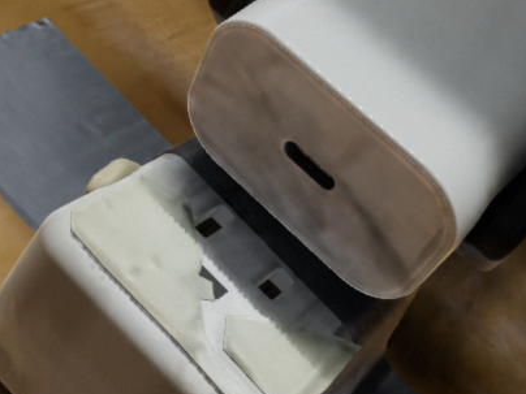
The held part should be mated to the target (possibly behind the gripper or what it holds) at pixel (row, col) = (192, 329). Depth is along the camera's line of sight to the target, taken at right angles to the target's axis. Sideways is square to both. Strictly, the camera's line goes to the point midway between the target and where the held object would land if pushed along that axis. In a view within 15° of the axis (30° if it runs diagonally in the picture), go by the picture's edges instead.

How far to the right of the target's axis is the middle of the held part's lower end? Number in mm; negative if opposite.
-0.9

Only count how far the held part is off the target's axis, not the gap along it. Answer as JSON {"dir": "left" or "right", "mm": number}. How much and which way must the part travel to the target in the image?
{"dir": "right", "mm": 0.9}

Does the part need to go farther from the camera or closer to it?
Farther from the camera, by 3.8 mm.

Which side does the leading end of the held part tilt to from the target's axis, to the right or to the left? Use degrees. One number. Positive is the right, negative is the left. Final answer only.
+6

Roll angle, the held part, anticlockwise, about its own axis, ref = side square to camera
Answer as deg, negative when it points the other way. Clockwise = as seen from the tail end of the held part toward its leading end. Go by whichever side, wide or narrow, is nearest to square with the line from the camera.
-12

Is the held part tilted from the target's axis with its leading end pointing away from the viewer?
Yes

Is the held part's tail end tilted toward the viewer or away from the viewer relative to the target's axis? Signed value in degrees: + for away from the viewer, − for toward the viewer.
-20

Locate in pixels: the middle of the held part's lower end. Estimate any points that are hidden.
(360, 149)

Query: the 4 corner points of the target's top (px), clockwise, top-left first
(168, 148), (307, 79), (464, 229), (356, 337)

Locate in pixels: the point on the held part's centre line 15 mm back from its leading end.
(401, 88)

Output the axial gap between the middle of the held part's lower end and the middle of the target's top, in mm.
11.4

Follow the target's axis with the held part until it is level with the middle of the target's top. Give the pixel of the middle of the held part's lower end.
(317, 197)

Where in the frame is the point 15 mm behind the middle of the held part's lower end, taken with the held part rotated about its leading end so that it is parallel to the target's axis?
(423, 79)
